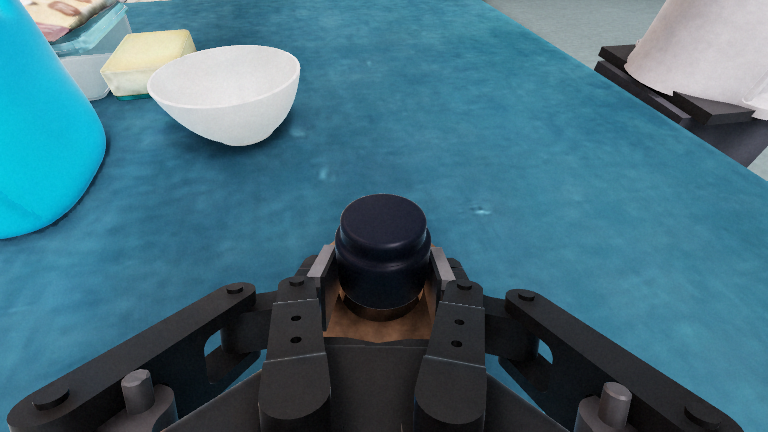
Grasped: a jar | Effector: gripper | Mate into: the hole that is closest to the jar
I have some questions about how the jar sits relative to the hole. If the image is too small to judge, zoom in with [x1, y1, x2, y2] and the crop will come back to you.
[290, 170, 490, 370]
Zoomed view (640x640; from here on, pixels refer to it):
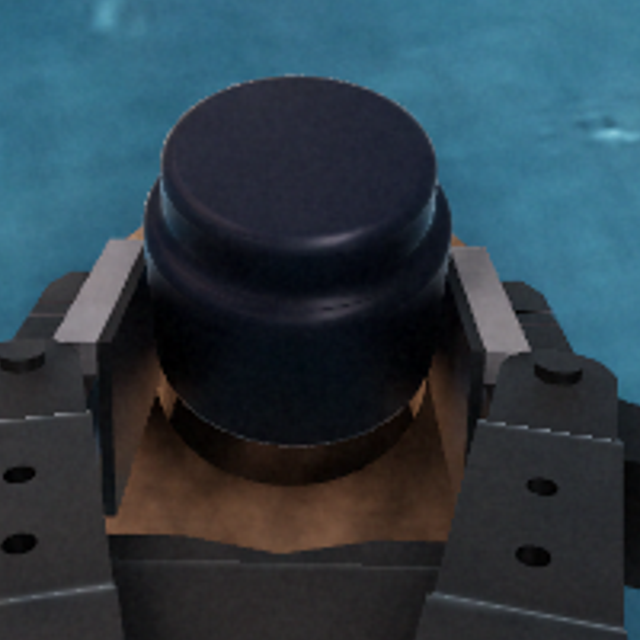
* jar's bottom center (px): (295, 338)
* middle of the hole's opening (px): (291, 360)
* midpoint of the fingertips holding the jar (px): (295, 321)
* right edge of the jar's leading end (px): (432, 338)
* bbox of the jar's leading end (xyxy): [157, 243, 433, 452]
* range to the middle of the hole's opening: 16.9 cm
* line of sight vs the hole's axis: 33°
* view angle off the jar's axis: 42°
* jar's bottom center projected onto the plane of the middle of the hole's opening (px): (295, 373)
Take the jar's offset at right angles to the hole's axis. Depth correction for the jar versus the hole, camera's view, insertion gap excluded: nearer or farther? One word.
farther
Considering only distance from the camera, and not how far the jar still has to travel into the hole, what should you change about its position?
Move it farther from the camera
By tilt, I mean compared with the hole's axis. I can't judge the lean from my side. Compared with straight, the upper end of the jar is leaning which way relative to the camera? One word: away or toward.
away
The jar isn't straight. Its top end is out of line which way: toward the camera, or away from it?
away
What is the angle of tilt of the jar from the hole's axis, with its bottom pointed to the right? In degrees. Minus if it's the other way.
-1
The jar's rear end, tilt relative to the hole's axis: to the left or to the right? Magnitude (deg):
right, 1°
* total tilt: 8°
